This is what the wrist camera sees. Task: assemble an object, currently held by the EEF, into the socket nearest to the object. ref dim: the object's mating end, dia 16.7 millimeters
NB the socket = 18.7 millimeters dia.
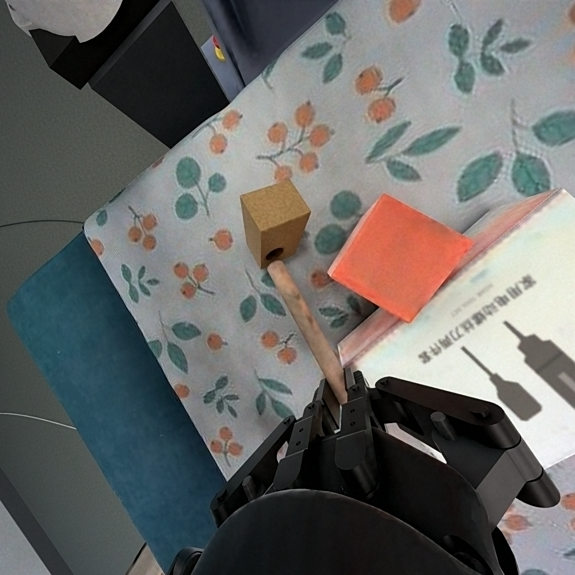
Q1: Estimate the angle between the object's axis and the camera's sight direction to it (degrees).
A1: 73°

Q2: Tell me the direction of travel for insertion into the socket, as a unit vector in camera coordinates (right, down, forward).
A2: [-0.49, -0.85, 0.19]

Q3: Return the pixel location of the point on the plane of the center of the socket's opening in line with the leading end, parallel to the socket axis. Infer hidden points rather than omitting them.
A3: (271,259)

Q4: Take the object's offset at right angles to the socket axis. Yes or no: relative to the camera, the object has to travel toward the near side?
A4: Yes

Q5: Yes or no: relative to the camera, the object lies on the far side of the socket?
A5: Yes

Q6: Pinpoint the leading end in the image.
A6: (273,262)

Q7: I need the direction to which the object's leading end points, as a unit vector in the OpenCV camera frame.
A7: [-0.48, -0.87, 0.15]

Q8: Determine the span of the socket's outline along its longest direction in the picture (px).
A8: 20 px

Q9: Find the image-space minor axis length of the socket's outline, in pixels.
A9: 8 px

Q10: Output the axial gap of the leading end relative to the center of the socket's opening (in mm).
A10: 3 mm

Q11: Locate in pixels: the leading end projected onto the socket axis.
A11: (276,257)

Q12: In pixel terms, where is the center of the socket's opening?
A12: (274,254)
